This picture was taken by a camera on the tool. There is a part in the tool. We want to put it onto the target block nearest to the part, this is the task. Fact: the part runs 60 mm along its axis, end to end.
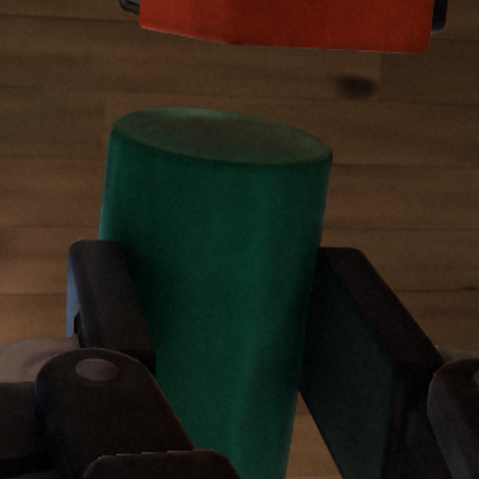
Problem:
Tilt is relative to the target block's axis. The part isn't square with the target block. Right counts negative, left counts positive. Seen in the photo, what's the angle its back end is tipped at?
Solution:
2°

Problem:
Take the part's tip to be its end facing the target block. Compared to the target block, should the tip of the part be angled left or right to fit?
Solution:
Left.

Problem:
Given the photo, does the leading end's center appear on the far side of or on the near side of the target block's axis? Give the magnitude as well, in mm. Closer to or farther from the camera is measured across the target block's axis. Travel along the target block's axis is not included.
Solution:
Unclear from this view: somewhere between 20 mm to the near side and 1 mm to the near side. A closer look or another angle would help.

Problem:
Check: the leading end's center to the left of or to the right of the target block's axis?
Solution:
left

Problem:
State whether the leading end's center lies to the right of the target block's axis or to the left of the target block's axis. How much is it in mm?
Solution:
6 mm left

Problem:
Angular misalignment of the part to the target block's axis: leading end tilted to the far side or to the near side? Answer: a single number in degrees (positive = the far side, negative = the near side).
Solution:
-7
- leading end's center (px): (220, 133)
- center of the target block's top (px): (274, 41)
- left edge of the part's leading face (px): (110, 119)
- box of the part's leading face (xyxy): [110, 105, 334, 165]
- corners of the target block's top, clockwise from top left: (135, 29), (316, 39), (431, 55), (223, 44)
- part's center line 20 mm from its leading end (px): (204, 267)

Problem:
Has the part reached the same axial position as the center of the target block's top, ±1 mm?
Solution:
no
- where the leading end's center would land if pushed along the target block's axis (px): (229, 39)
